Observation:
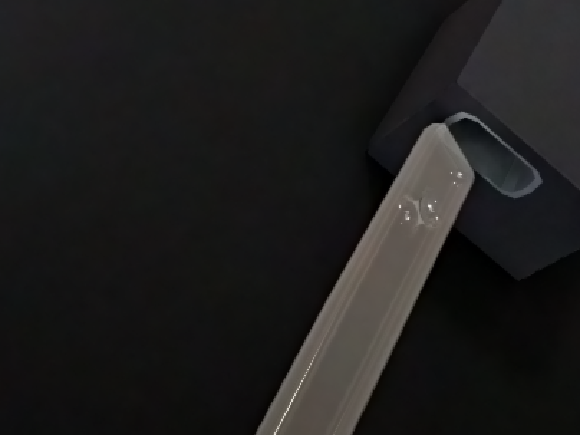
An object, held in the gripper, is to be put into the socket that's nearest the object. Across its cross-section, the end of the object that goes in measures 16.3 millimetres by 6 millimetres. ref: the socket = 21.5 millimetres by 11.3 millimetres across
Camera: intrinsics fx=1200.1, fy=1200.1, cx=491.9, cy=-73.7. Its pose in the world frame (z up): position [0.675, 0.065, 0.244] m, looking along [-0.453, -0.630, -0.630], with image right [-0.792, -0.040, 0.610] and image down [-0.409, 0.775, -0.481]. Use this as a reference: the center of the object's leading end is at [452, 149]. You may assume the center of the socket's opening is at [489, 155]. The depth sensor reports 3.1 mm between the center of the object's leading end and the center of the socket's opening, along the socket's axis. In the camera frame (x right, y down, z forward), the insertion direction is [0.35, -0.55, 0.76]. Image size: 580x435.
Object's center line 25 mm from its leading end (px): [409, 228]
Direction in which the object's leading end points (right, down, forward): [0.30, -0.46, 0.83]
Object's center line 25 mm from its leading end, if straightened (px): [404, 237]
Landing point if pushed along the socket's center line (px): [457, 138]
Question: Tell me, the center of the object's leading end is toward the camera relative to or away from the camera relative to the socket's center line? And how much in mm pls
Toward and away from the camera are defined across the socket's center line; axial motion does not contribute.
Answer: Toward, 0.1 mm
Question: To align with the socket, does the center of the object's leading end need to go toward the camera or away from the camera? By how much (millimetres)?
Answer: Away, 0.1 mm
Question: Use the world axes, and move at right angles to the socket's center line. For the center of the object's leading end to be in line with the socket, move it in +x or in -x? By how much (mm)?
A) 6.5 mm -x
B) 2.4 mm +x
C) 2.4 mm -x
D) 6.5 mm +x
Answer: A
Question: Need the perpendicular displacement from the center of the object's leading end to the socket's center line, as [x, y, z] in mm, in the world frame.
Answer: [-6.5, 2.8, 2.7]
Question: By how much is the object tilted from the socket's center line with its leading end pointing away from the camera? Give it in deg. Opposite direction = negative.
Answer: 7.2
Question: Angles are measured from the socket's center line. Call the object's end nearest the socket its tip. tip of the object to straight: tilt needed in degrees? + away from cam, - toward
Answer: -7.2°
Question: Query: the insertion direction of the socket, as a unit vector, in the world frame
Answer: [-0.39, -0.92, 0.00]
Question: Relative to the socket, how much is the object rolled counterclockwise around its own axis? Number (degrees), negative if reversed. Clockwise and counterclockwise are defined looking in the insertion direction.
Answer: -20.9
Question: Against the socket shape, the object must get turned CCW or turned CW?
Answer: CCW
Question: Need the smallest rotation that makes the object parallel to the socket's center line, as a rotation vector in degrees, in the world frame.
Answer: [-6, 3, 2]
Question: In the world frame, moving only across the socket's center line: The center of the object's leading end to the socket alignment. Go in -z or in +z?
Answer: +z
